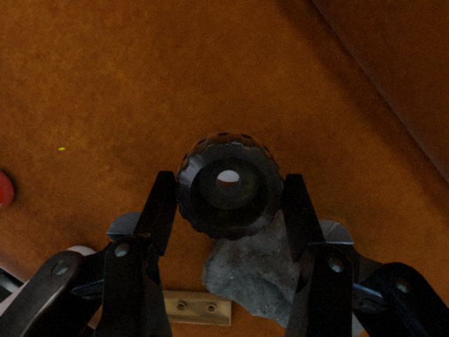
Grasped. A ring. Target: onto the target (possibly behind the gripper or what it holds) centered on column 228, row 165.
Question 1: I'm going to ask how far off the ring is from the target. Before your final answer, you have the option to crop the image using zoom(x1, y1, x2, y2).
zoom(130, 120, 270, 260)
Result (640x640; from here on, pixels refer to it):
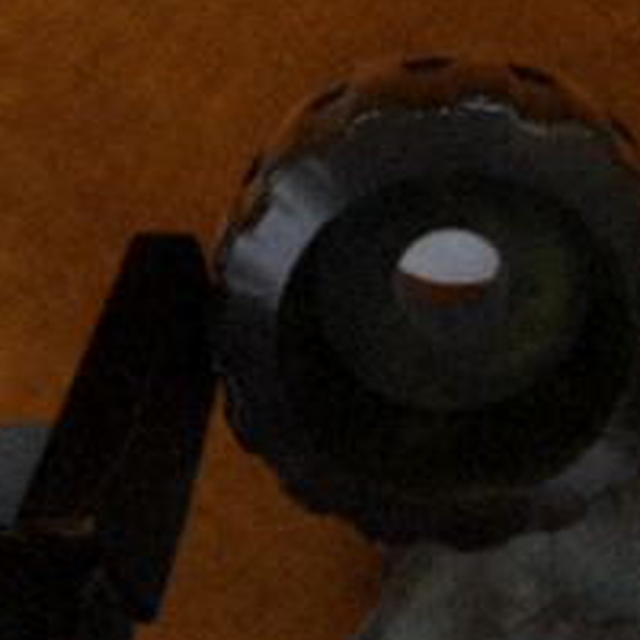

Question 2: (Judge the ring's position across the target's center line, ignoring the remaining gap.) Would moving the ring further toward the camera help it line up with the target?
Yes

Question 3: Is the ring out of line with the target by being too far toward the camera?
No

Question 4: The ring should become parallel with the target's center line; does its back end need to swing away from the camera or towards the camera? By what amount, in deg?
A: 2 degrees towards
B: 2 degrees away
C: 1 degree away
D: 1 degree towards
B

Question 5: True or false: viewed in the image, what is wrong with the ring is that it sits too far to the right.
True

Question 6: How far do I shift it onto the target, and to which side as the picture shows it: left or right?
1.4 mm to the left

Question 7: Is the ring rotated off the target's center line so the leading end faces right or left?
left

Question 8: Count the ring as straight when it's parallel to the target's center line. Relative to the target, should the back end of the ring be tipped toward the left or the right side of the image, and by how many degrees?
Toward the left side, 6 degrees

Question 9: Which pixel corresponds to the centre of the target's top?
(448, 209)

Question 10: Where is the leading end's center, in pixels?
(448, 253)

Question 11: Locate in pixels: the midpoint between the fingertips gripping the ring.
(463, 263)

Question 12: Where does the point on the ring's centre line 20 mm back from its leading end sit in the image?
(453, 306)

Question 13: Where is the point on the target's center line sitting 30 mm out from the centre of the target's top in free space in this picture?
(430, 283)

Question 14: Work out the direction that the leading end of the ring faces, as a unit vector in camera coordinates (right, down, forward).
[-0.01, -0.30, 0.95]

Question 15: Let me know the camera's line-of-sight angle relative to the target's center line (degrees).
18

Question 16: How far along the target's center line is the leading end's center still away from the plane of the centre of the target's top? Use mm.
8.7 mm

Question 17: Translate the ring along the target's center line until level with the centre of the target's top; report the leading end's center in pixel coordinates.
(452, 233)
